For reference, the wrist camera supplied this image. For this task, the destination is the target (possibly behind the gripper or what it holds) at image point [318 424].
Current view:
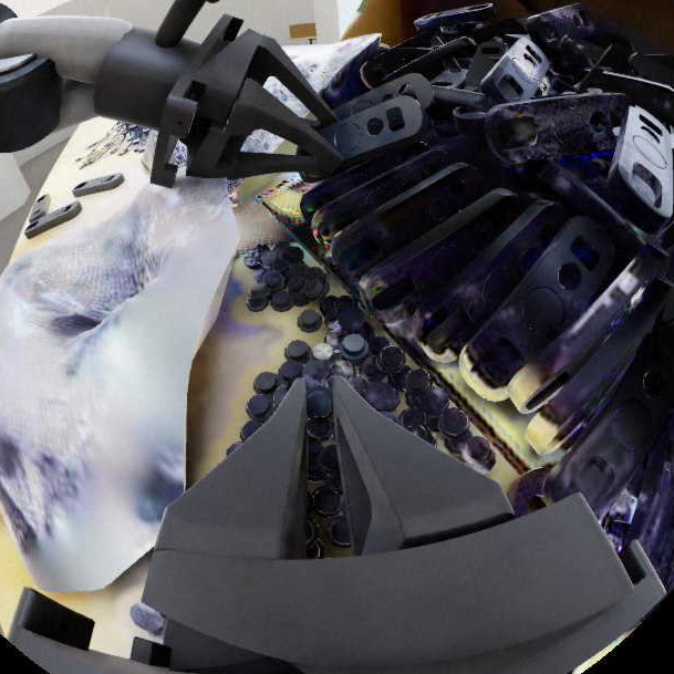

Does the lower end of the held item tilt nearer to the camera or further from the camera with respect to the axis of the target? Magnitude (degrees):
further, 37°
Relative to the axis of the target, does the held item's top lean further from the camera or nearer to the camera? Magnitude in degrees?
nearer, 37°
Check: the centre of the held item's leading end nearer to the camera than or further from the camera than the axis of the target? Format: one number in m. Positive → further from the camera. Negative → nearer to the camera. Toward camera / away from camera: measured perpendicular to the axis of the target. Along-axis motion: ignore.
+0.0065
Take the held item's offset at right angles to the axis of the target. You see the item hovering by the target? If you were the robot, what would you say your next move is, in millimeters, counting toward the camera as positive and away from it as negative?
+6.5 mm
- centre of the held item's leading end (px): [319, 402]
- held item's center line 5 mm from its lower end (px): [319, 405]
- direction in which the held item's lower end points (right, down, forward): [-0.03, 0.12, 0.99]
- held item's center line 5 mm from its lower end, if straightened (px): [318, 397]
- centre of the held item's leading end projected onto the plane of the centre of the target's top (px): [320, 408]
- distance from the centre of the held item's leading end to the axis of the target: 0.0068 m
